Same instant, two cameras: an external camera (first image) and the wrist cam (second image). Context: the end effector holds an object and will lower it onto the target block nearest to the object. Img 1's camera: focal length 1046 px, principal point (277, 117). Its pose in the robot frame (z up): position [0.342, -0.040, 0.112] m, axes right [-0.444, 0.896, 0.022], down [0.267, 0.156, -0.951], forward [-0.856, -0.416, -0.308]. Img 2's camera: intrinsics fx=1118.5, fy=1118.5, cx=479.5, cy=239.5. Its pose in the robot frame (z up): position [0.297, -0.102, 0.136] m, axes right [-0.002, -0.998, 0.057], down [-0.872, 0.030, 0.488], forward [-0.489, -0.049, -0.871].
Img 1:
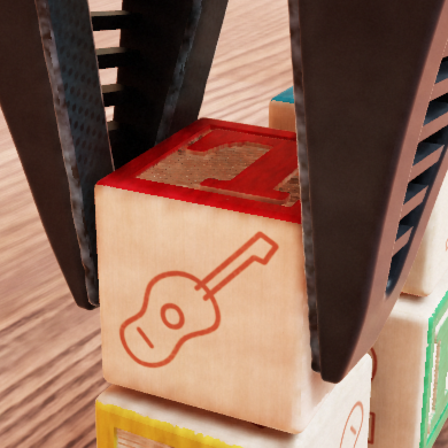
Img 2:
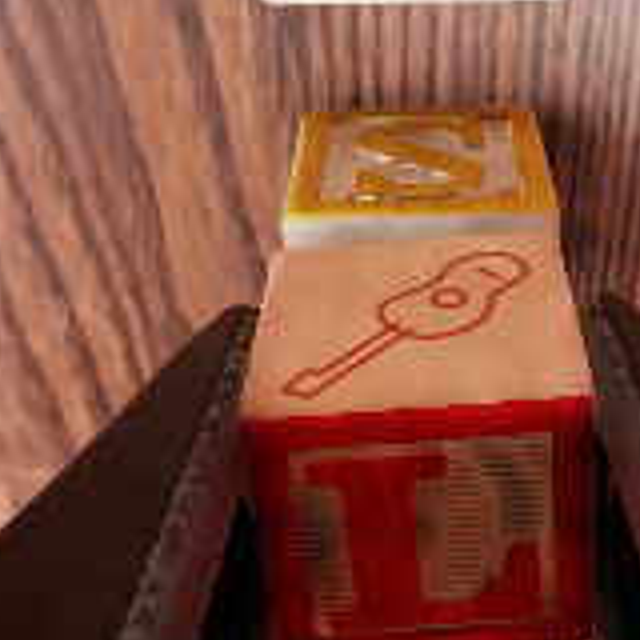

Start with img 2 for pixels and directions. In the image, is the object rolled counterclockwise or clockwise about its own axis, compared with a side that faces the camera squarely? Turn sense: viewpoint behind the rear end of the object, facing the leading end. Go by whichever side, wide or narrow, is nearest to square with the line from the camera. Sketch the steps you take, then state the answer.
Across its leading end, its midline runs from (289, 362) to (557, 343)
Square to the camera, that would run from (288, 357) to (557, 349)
So it's rolled about 3° counterclockwise
=> Counterclockwise

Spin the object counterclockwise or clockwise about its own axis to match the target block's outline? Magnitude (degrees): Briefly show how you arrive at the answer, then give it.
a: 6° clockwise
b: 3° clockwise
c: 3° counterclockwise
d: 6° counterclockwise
Across its leading end, its midline runs from (289, 362) to (557, 343)
Matched to the target block, that would run from (288, 357) to (557, 348)
So it's rolled about 3° counterclockwise
=> b

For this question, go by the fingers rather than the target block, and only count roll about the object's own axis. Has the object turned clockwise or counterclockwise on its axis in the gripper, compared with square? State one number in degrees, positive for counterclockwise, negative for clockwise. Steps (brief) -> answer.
Across its leading end, its midline runs from (289, 362) to (557, 343)
Square in the fingers, that would run from (288, 358) to (557, 348)
So it's rolled about 2° counterclockwise
=> 2

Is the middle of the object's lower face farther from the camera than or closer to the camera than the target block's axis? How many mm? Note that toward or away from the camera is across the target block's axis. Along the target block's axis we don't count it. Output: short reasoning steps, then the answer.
Img 2: leading end at (424, 353), target block at (425, 331)
Img 1: leading end at (245, 356), target block at (238, 372)
Let g be the gap along the axis, d the offset away from img 2's camera, and s the offset to the right in img 2
s ≈ -0.2 mm
In img 2 it looks 2.4 mm out along the axis: 0.56 g + 0.83 d = 2.4
In img 1 it looks 2.3 mm out along the axis: 0.85 g + 0.46 d + 0.25 s = 2.3
Solving: g = 1.9 mm, d = 1.6 mm
=> 1.6 mm farther

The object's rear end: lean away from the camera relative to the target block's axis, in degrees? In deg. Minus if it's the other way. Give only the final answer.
-1
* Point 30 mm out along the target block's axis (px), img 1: (241, 175)
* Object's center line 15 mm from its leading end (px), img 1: (245, 261)
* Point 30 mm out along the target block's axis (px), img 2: (429, 521)
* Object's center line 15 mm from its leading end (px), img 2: (426, 438)
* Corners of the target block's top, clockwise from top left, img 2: (278, 217), (562, 209), (554, 432), (301, 441)
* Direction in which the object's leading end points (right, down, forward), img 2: [-0.06, -0.47, 0.88]
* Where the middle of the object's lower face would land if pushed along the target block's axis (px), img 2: (423, 343)
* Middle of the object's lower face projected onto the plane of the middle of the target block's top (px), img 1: (245, 367)
